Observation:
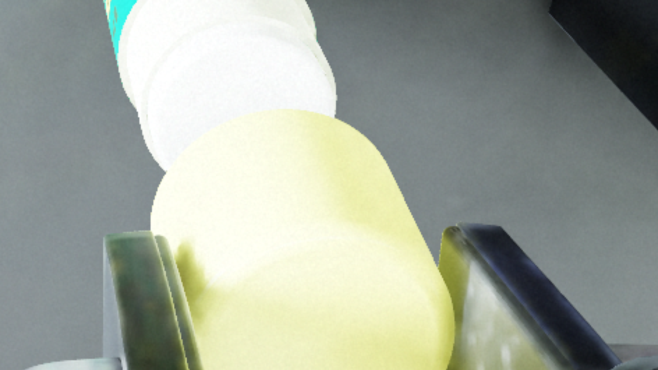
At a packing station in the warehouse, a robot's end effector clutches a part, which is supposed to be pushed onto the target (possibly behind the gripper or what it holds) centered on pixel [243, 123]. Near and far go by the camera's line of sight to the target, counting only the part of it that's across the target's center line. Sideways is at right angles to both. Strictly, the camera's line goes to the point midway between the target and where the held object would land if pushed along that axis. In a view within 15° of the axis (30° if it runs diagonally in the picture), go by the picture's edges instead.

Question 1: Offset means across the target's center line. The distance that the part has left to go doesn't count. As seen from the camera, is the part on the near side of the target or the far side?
far
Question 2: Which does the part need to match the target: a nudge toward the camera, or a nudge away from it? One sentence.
It needs a nudge toward the camera.
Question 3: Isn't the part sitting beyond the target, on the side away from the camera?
Yes
